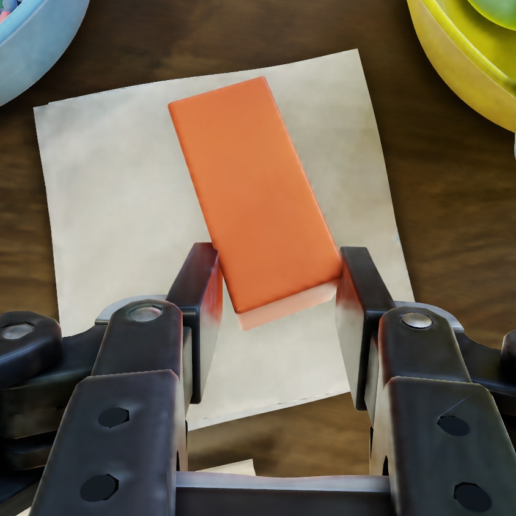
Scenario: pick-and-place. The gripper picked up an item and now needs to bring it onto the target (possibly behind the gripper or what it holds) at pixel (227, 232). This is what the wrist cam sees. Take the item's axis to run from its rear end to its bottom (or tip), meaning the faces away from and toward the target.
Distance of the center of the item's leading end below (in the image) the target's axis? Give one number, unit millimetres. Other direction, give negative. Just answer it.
0.7
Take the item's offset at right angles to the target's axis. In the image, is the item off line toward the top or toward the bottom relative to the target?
Toward the bottom
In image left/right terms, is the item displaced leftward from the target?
No
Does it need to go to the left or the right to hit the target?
left
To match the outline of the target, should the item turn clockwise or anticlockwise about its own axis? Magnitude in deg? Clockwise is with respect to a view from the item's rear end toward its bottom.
clockwise, 9.0 degrees
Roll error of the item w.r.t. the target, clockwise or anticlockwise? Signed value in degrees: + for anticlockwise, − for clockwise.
9.0
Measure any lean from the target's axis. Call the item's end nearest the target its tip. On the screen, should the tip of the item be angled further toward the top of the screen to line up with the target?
Yes
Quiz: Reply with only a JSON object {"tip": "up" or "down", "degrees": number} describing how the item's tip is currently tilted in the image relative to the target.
{"tip": "down", "degrees": 10.0}
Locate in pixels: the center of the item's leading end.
x=254, y=224
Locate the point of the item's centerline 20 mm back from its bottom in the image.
x=252, y=199
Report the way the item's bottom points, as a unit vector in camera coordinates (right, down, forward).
[-0.02, 0.36, 0.93]
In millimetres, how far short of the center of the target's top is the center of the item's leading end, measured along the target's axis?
Can't tell exactly from nearly end-on: roughly 12 to 30 mm. A look from the side would help.
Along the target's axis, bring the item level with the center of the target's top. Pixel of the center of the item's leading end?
x=256, y=234
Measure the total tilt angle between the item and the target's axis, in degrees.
10.0 degrees
